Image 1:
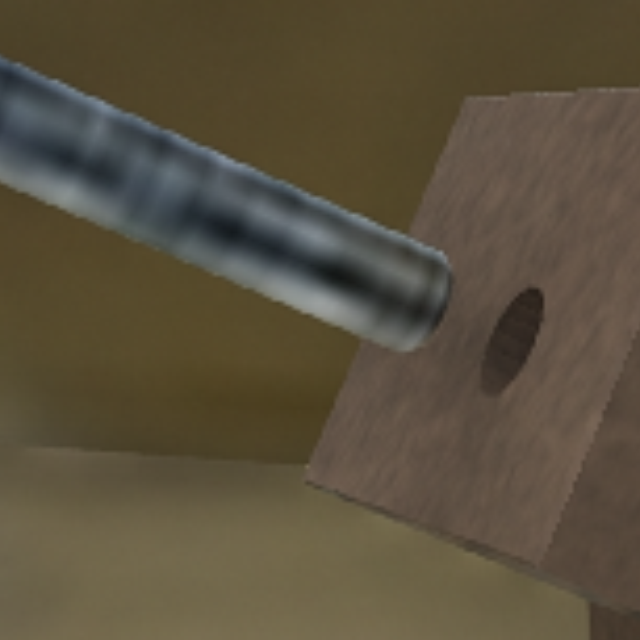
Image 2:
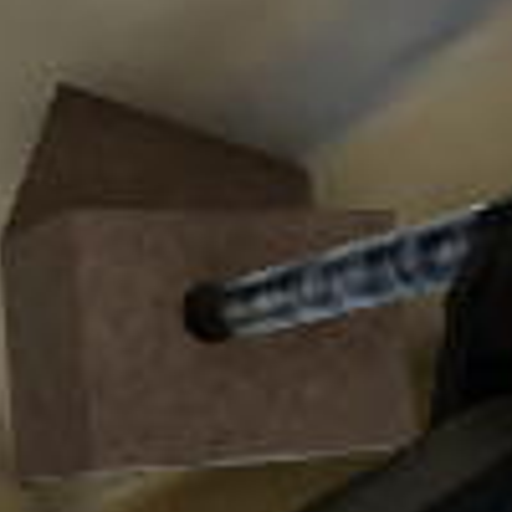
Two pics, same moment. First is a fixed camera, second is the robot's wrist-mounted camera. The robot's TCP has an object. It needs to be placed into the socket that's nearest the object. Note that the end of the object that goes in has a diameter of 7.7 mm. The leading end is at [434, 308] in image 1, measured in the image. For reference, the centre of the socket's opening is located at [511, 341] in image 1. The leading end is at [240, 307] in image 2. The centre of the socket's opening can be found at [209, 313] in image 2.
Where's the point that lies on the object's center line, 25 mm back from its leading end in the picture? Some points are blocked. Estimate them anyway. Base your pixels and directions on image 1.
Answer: [109, 167]
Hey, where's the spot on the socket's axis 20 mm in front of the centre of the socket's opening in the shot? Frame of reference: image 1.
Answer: [264, 229]
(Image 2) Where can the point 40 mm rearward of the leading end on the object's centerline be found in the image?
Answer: [423, 257]
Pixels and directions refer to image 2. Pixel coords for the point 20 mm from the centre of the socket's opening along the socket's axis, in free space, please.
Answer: [282, 292]
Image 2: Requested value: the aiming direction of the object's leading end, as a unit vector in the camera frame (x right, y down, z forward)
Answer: [-0.62, 0.19, 0.76]
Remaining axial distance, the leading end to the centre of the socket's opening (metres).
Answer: 0.0058 m
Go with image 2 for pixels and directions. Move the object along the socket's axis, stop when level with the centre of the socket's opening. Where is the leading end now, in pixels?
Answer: [220, 313]
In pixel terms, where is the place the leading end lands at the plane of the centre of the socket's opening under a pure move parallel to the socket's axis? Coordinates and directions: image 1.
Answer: [502, 340]
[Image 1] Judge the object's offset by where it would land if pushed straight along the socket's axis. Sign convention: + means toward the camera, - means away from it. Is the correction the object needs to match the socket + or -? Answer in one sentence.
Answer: The correction is +.
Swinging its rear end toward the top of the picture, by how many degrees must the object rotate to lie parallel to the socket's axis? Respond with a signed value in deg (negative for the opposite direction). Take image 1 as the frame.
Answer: 1
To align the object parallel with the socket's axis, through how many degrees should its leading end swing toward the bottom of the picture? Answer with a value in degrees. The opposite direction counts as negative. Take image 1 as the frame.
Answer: 1
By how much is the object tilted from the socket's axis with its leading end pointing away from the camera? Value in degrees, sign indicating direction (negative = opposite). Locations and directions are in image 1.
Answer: -4
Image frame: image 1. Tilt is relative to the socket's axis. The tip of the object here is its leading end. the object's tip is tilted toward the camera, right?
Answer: yes
